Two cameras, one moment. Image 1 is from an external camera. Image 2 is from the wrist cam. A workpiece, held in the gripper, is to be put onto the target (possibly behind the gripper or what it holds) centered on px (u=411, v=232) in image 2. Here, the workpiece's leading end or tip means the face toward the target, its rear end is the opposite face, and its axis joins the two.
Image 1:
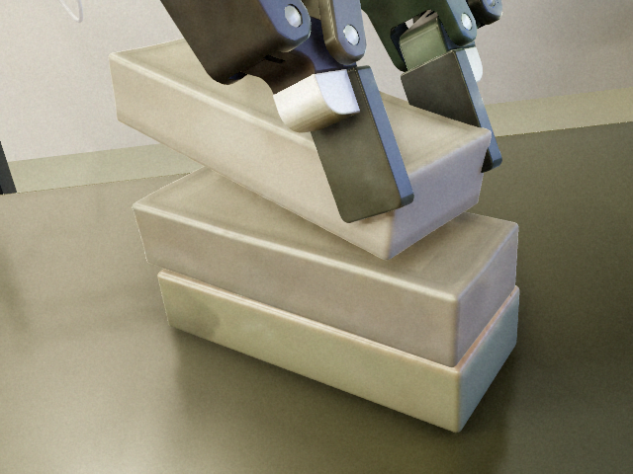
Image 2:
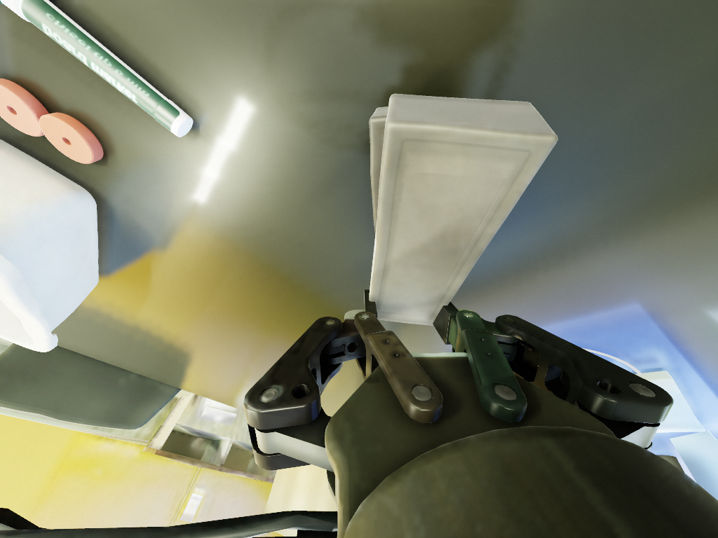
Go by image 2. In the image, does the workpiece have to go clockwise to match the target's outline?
No.
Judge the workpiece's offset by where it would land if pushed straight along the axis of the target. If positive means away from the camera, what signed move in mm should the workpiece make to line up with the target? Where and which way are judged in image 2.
+11 mm
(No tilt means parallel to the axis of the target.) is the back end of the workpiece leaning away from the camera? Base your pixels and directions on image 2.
yes
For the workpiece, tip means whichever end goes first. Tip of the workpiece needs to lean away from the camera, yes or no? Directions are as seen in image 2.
Yes
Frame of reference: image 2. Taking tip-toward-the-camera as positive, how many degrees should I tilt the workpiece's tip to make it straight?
-8 degrees
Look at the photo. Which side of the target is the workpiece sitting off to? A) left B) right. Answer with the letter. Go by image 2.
B
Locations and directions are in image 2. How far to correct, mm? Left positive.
4 mm
